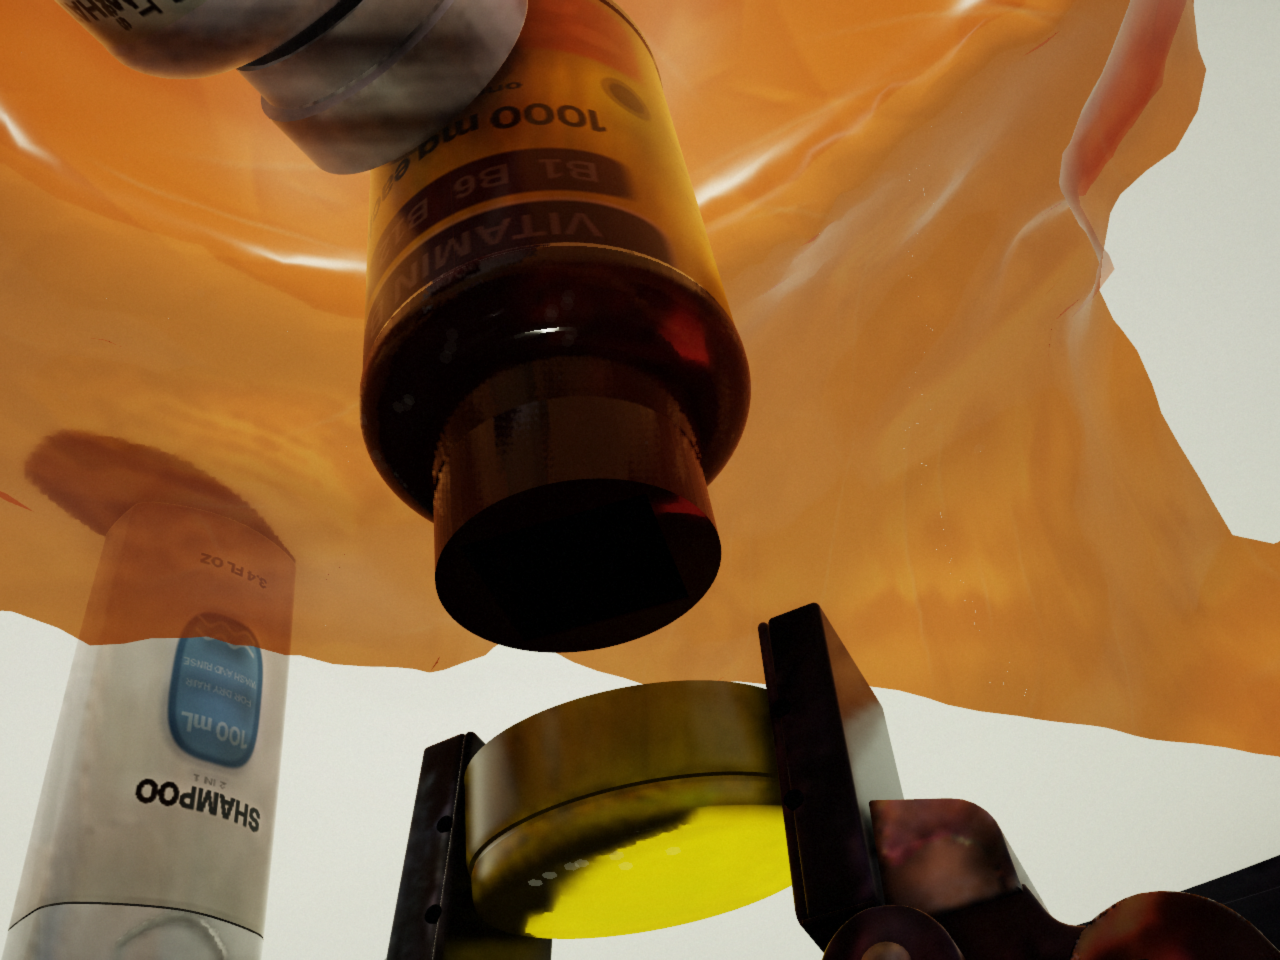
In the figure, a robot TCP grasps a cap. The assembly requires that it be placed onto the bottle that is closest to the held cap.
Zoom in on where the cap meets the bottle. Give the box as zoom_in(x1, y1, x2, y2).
zoom_in(300, 330, 930, 960)
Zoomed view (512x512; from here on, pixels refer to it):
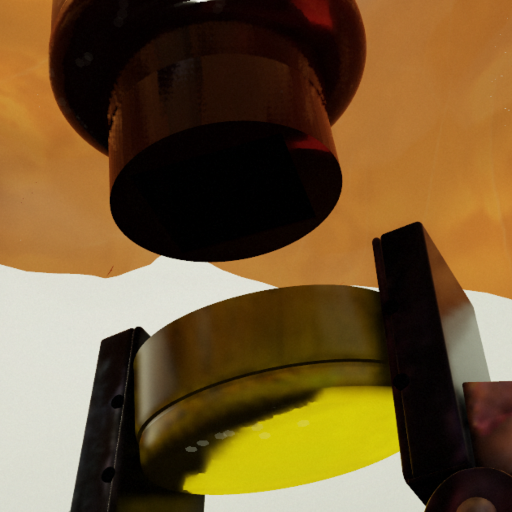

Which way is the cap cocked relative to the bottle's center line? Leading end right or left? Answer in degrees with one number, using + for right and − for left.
-2

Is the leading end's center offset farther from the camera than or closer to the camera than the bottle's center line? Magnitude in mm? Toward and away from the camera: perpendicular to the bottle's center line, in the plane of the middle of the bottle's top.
17.3 mm farther

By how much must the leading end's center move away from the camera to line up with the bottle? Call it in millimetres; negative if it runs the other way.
-17.3

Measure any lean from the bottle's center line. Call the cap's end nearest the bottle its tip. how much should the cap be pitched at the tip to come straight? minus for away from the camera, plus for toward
-5°

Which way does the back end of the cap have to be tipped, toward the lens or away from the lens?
Toward the lens

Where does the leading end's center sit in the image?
(272, 349)

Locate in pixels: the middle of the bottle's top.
(227, 198)

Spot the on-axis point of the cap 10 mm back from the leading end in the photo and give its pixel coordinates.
(285, 418)

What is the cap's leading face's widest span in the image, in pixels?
278

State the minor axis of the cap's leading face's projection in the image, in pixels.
105

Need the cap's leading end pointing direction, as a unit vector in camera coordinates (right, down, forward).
[-0.17, -0.79, 0.58]

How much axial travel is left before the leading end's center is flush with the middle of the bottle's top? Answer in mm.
14.9 mm

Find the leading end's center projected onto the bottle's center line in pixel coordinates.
(239, 292)

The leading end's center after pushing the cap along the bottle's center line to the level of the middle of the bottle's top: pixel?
(259, 261)
